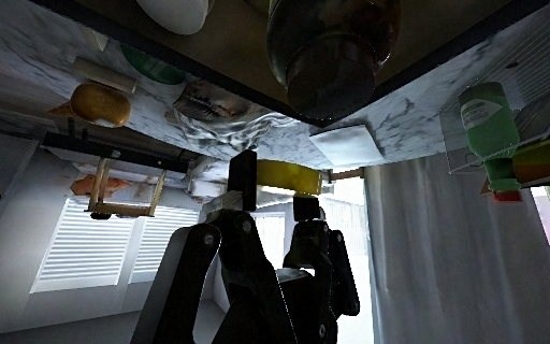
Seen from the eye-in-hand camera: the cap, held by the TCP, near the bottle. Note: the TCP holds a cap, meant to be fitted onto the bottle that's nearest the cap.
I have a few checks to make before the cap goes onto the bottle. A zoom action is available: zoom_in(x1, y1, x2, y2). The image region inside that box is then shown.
zoom_in(160, 30, 410, 280)
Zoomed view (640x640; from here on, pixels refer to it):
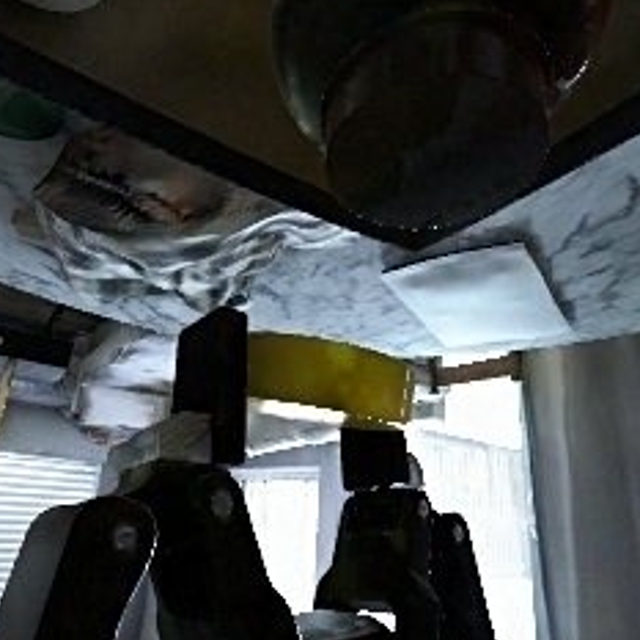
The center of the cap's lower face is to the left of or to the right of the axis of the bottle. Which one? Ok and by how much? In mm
28.8 mm left
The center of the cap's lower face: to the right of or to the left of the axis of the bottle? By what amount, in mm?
28.8 mm left
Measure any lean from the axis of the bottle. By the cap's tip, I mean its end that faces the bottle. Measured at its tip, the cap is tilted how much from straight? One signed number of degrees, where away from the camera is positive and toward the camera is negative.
-5°
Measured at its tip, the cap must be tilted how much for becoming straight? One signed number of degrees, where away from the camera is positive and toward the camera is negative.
+5°
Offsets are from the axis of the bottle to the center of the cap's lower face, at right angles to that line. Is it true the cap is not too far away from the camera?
No
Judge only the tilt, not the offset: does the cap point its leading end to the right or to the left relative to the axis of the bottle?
Right
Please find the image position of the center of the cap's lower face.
(312, 361)
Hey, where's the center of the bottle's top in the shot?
(430, 170)
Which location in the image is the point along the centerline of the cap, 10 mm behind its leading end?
(306, 396)
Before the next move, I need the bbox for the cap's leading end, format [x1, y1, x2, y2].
[211, 330, 415, 383]
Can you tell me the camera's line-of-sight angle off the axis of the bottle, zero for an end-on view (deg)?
51
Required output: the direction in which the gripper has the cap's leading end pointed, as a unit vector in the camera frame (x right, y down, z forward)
[0.17, -0.97, 0.19]
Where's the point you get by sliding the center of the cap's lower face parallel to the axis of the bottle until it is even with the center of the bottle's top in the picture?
(319, 240)
